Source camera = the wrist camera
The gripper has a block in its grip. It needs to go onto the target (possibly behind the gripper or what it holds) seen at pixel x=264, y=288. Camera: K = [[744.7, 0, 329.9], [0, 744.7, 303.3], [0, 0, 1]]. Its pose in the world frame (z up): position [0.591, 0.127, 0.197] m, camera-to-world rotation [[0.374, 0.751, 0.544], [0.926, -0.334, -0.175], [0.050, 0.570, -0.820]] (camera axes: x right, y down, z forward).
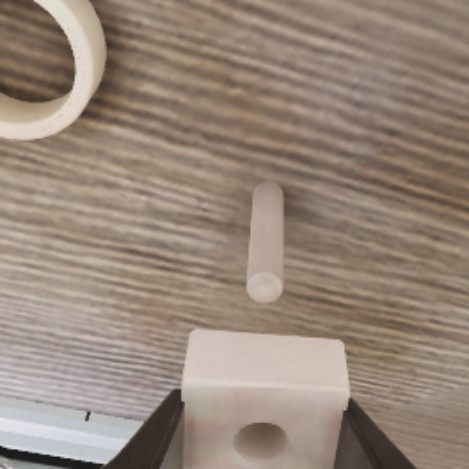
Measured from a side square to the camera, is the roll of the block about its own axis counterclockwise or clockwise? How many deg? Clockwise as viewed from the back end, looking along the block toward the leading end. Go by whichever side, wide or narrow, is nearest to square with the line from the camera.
Clockwise, 4°
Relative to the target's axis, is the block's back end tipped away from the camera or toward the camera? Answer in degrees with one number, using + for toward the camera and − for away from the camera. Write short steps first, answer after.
If it were straight, the block would be seen about 41° from end-on
It's seen about 41° from end-on
Its back end leans 41 - 41 = 0°
So: 0
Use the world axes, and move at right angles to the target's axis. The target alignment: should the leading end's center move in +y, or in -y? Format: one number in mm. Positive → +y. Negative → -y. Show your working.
Move right ≈ -0.4 mm, along [0.45, 0.89, 0.00]
Move away from the camera ≈ -3.8 mm, along [0.89, -0.45, 0.00]
y: -0.4 × 0.89 + -3.8 × -0.45 = 1.4 mm
So: 1.4
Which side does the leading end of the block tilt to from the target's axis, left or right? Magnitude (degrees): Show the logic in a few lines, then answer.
Leading end at (262, 390)
10 mm back along its center line: (261, 424)
If it were straight, that would be at (261, 424)
The difference has a component of 0.3 px right
At about 5.2 px/mm, that's 0.3 / 5.2 = 0.1 mm
Its back end leans asin(0.1 / 10) = 1° that way, so its leading end points left
So: Left, 1°
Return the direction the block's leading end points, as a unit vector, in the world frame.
[0.01, -0.01, -1.00]
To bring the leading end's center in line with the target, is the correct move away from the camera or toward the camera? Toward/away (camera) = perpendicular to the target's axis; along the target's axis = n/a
Toward
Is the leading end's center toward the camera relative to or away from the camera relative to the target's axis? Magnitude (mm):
Away, 3.8 mm
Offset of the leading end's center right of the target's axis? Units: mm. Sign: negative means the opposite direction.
0.4
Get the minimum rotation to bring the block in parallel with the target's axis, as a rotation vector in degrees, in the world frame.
[1, 1, 0]
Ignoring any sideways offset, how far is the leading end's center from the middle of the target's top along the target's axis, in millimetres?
31.8 mm
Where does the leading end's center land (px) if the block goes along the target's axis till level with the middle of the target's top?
(265, 301)
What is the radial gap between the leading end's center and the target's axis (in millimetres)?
3.8 mm
